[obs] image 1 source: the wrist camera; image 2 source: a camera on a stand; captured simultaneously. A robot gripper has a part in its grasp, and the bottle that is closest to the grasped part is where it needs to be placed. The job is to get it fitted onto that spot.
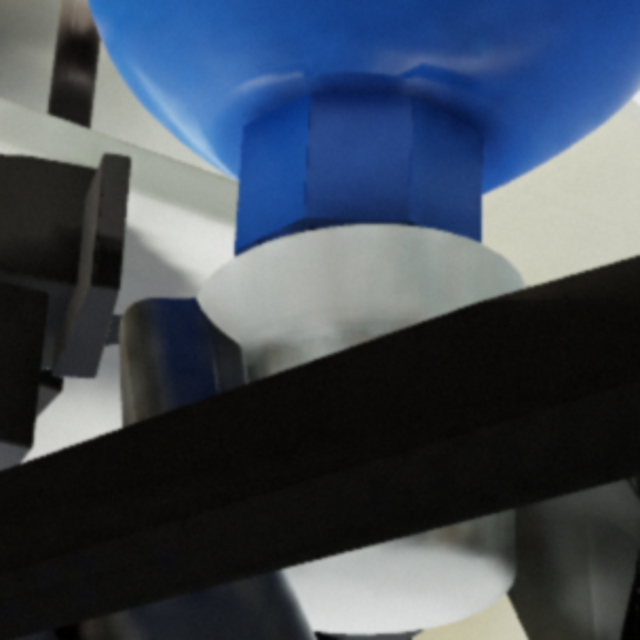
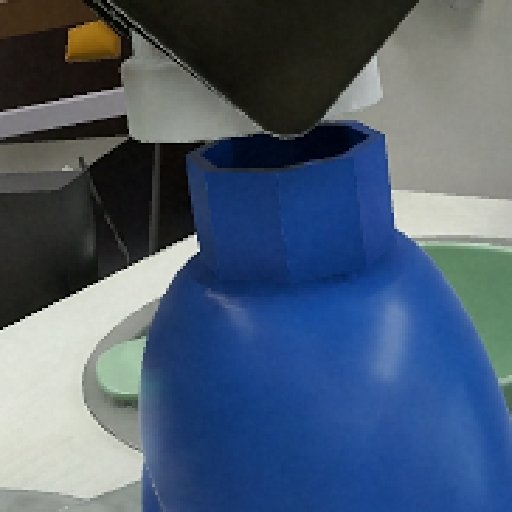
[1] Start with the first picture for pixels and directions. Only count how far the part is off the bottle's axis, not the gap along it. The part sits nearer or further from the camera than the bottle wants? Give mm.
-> Nearer, 2 mm.
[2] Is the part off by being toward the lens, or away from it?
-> Toward the lens, 2 mm.
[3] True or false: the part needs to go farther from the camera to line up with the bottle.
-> True
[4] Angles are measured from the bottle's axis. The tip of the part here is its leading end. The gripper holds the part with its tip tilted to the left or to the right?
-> The tip is tilted to the left.
